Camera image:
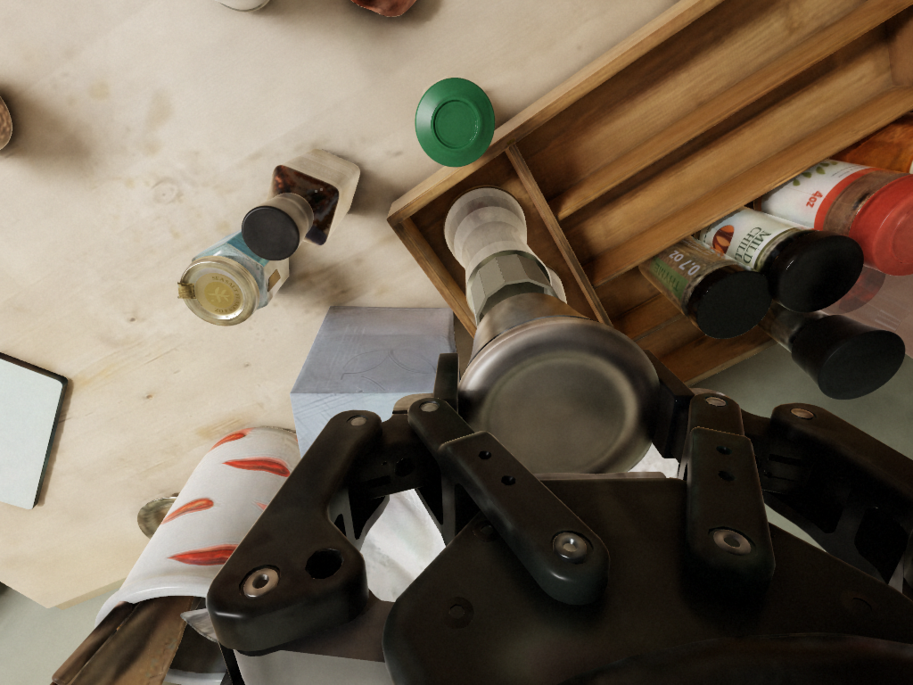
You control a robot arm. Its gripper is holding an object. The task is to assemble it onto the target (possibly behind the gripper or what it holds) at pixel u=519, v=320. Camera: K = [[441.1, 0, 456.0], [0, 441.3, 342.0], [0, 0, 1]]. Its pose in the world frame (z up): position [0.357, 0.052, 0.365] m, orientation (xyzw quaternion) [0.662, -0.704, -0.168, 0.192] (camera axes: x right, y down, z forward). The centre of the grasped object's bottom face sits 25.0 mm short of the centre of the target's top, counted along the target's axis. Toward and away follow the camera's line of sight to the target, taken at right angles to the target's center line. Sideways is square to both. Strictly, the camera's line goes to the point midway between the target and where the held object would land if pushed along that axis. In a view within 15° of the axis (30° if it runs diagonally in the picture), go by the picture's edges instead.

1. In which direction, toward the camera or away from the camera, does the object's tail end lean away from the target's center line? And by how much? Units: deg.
toward, 8 degrees
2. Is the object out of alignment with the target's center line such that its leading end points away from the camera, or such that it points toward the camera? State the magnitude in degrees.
away, 8 degrees
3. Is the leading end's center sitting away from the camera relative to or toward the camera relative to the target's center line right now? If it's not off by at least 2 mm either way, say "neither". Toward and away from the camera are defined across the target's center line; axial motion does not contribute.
neither
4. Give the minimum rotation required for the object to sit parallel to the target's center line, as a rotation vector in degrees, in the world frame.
[3, -8, 0]
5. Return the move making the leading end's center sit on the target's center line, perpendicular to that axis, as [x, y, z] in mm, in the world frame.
[-0.1, -0.4, 0.0]
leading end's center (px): (528, 345)
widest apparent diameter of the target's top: 88 px
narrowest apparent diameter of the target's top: 76 px
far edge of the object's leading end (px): (546, 391)
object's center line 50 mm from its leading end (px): (551, 402)
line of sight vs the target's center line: 29 degrees
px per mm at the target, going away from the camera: 1.8
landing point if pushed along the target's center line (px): (519, 320)
